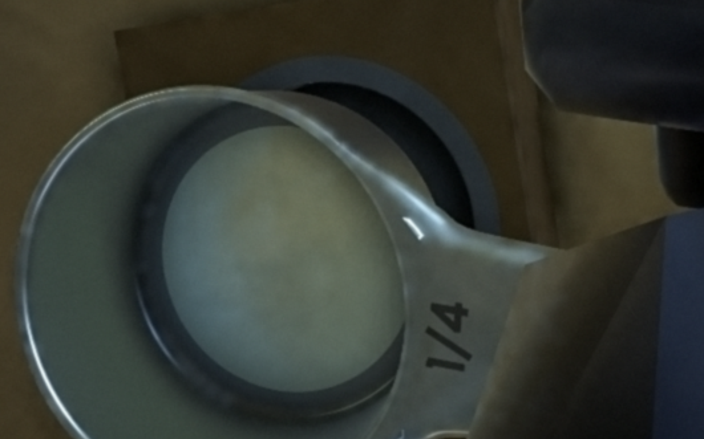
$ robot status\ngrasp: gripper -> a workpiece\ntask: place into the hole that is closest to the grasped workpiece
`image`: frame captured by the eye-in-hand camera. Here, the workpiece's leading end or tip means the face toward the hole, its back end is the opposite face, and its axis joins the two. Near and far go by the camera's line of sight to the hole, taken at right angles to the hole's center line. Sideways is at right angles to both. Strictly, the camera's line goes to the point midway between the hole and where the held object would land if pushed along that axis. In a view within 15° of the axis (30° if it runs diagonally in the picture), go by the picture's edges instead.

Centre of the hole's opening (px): (331, 229)
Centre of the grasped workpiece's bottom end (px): (288, 258)
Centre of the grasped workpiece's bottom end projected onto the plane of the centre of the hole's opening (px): (372, 213)
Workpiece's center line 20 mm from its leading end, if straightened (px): (225, 293)

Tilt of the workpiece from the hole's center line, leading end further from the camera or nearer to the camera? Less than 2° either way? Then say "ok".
ok

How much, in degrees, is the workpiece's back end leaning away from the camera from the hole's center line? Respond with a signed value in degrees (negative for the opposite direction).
-0.5

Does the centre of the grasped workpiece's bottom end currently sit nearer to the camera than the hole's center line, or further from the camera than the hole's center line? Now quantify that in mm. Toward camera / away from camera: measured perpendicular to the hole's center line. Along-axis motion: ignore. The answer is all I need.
8.9 mm nearer

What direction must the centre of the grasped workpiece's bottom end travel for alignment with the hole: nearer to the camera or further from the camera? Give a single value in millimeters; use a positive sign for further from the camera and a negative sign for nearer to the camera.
8.9
